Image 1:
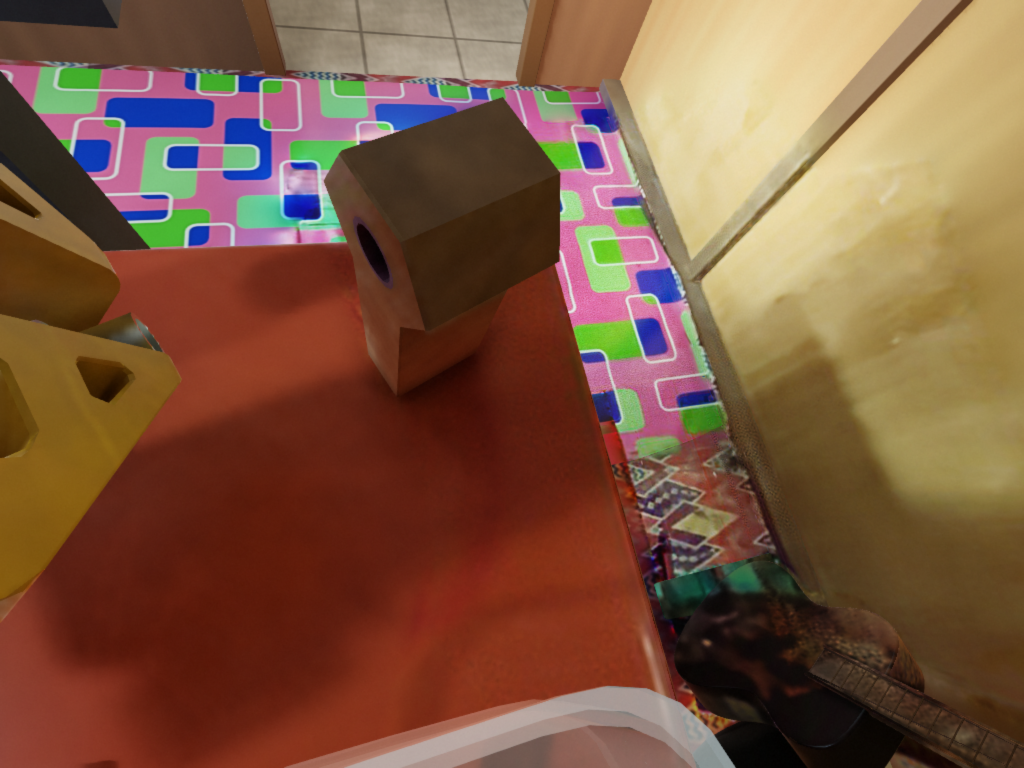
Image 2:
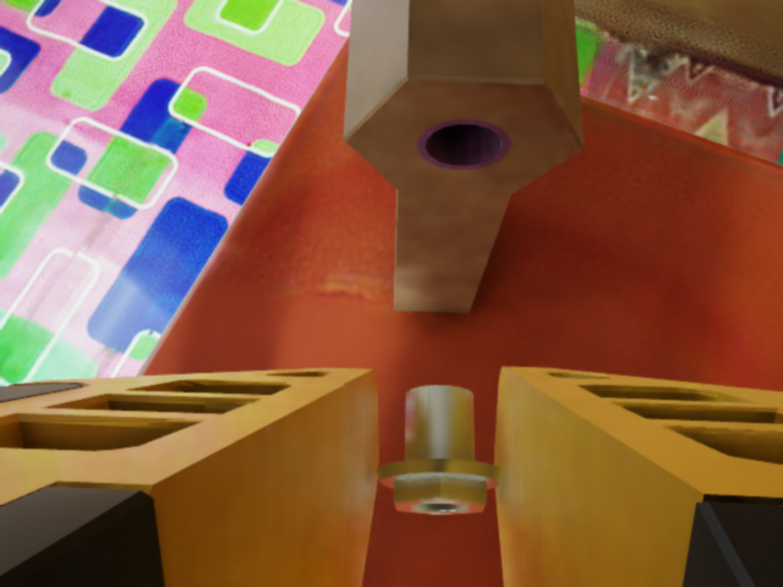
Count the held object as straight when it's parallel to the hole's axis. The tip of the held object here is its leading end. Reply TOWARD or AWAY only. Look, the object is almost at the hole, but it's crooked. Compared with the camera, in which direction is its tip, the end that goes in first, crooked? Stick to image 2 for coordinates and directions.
AWAY
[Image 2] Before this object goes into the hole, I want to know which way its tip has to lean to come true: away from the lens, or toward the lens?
Toward the lens
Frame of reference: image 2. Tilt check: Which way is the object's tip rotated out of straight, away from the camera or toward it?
The tip is rotated 2° away from the camera.
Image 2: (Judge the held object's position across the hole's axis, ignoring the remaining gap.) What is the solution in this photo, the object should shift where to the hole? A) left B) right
B
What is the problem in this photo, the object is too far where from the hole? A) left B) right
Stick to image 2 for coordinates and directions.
A
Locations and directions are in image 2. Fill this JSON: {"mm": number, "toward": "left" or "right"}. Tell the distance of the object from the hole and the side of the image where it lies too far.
{"mm": 2.9, "toward": "left"}
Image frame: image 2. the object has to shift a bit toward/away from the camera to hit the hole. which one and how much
toward, 1.6 mm
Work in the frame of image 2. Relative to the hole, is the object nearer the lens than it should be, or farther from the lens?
Farther
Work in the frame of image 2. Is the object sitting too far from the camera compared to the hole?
Yes
